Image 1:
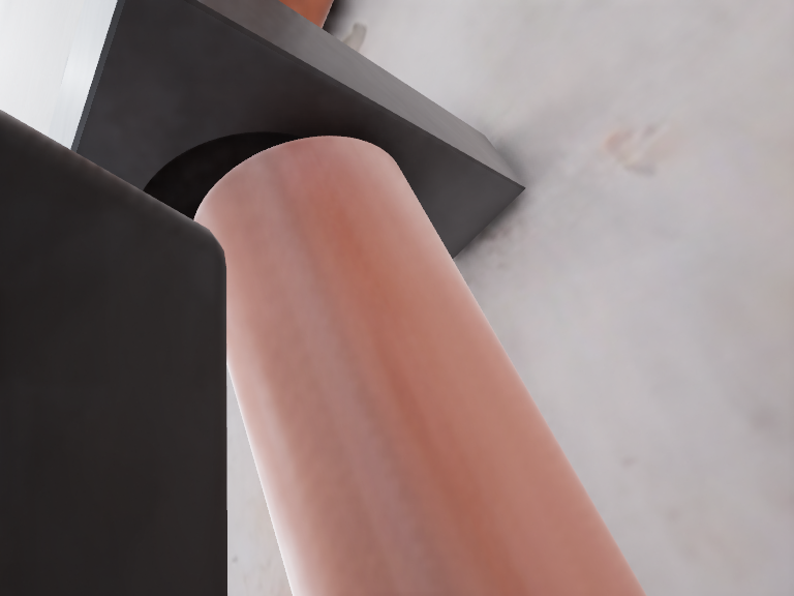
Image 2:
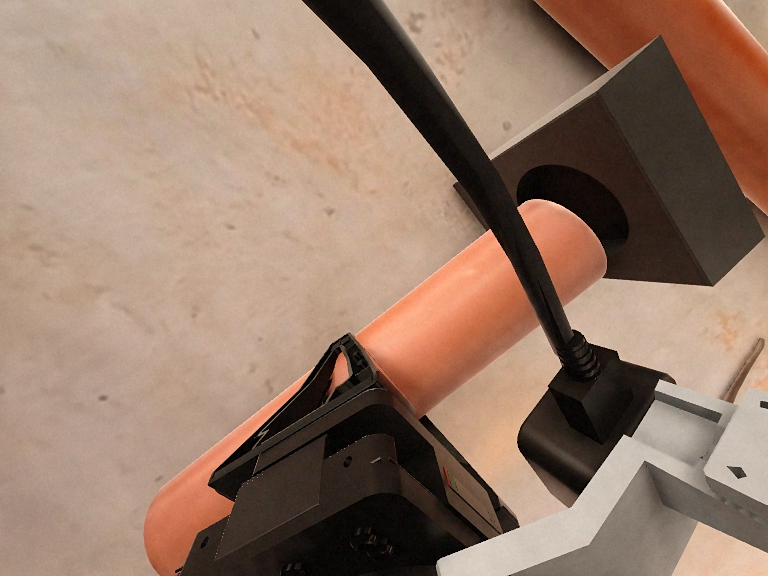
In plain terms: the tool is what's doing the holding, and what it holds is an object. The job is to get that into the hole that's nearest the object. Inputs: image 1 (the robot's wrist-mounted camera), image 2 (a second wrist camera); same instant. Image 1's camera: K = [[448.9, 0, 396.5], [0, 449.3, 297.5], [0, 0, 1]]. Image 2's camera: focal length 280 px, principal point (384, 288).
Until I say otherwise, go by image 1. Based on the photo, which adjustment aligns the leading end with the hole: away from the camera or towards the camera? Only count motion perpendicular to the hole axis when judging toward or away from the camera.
away
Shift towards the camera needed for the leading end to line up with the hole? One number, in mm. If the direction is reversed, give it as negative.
-4.2
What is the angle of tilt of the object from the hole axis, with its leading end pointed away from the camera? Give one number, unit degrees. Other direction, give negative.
-5
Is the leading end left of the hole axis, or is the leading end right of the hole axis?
right
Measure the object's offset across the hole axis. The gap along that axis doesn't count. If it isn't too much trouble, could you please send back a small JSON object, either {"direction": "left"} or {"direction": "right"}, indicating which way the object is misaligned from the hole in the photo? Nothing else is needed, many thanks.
{"direction": "right"}
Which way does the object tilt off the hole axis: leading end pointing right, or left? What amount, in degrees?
left, 1°
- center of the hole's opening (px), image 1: (258, 227)
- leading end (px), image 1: (306, 222)
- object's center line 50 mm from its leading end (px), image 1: (378, 390)
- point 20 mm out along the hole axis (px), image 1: (276, 282)
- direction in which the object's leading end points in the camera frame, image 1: [-0.40, -0.82, 0.41]
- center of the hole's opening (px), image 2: (564, 215)
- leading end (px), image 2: (557, 241)
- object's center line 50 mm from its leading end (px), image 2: (486, 296)
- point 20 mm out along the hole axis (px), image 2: (537, 239)
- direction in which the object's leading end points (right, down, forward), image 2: [0.79, -0.62, -0.02]
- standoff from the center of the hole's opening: 7.2 mm
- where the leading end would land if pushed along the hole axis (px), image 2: (566, 233)
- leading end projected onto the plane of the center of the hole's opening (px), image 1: (298, 203)
